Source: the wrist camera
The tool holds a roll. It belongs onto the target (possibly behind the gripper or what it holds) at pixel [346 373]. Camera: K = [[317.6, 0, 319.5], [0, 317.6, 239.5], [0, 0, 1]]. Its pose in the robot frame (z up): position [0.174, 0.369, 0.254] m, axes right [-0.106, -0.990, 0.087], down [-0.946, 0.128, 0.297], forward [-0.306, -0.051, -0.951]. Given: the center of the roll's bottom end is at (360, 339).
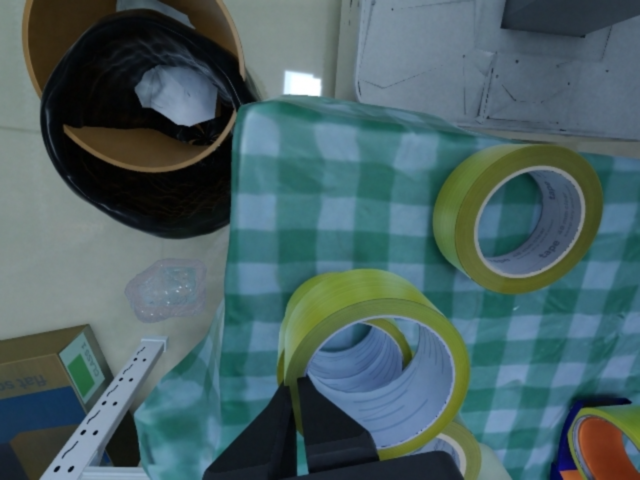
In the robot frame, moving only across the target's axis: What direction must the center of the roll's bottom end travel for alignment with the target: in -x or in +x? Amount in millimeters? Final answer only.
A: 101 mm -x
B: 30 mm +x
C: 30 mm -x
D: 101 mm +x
C

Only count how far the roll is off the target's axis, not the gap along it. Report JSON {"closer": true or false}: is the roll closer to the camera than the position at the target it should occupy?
{"closer": true}

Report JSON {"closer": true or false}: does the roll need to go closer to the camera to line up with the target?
{"closer": false}

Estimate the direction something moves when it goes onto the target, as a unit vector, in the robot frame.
[0.00, 0.00, -1.00]

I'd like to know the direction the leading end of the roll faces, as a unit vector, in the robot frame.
[-0.05, 0.02, -1.00]

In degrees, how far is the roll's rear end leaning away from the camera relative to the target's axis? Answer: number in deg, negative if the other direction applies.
-3

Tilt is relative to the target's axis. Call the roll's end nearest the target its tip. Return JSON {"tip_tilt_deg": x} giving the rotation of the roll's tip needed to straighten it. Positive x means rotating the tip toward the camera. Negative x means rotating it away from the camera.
{"tip_tilt_deg": 3}
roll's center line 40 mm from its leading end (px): (379, 384)
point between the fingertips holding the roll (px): (295, 382)
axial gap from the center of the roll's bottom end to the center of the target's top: 8 mm
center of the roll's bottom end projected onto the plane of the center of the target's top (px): (358, 332)
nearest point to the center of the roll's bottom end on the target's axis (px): (348, 381)
